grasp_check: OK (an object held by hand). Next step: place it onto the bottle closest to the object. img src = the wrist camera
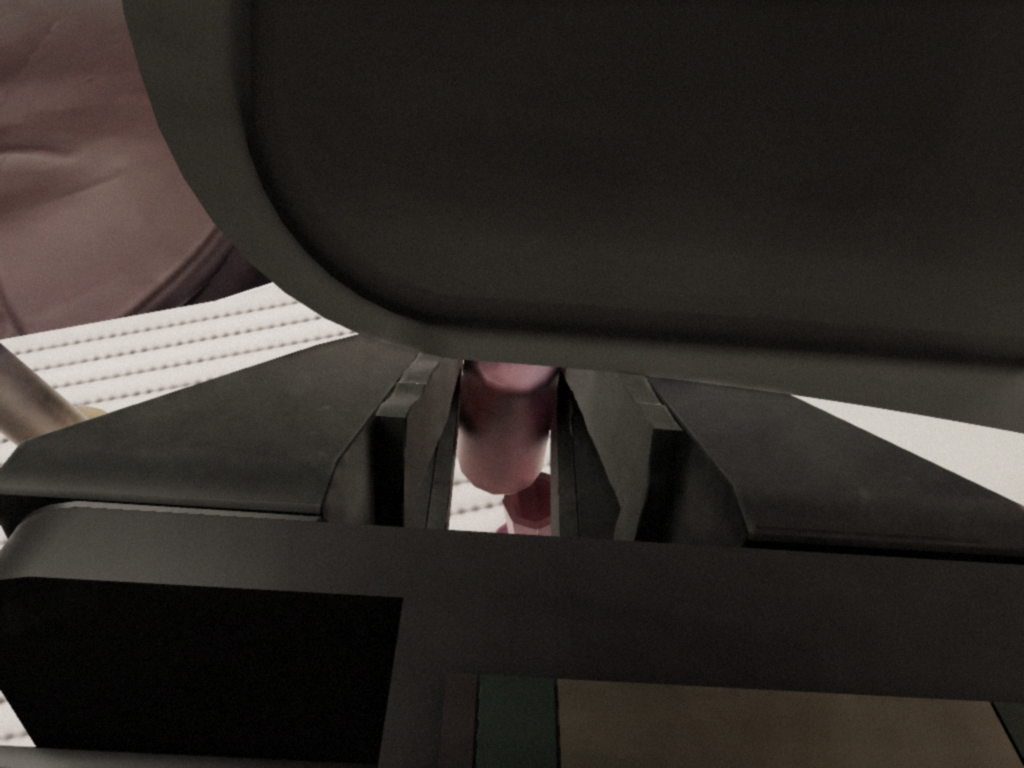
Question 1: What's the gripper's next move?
Swing the object's upper end 8 degrees left and 2 degrees to the far side, pivoting on its lower end. Shift the object 5.1 mm right and 4.9 mm to the near side. Then guide it straight on.

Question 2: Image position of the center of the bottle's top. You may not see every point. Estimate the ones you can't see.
(535, 498)

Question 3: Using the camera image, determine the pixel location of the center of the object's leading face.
(500, 455)

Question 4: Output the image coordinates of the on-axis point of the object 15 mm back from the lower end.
(505, 413)

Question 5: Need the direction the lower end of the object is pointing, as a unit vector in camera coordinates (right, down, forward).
[-0.07, 0.54, 0.84]

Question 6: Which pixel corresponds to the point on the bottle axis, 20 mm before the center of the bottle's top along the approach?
(529, 447)

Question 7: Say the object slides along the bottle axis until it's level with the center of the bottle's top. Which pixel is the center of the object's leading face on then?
(504, 479)
